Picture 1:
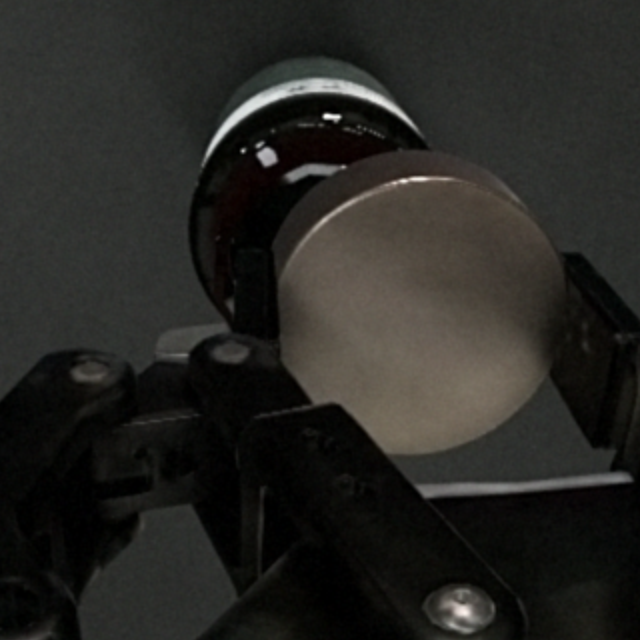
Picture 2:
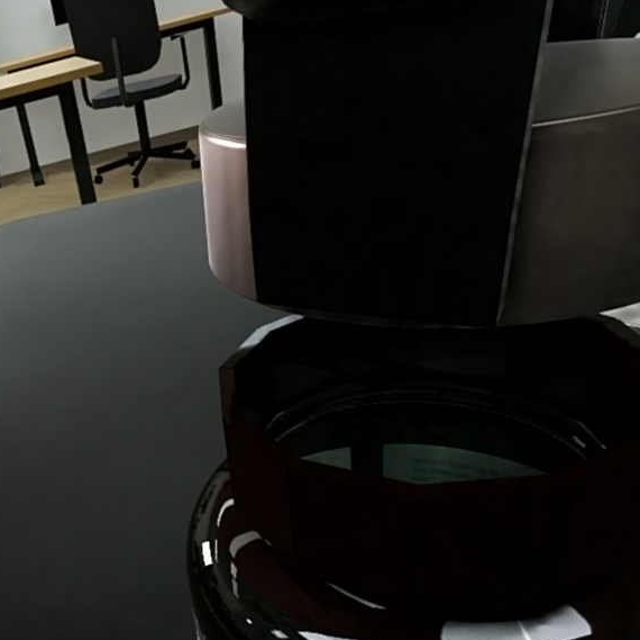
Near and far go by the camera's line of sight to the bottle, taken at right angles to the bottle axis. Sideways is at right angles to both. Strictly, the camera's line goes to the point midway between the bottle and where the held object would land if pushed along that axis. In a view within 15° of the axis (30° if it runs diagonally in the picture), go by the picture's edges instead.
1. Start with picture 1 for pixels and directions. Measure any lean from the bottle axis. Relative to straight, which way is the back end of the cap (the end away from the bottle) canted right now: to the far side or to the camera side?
Far side
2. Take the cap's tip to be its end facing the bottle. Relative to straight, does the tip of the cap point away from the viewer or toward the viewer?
toward
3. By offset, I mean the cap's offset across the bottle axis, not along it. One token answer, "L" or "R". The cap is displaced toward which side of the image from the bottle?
R
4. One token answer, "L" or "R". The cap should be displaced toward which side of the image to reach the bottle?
L
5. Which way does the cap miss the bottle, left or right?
right
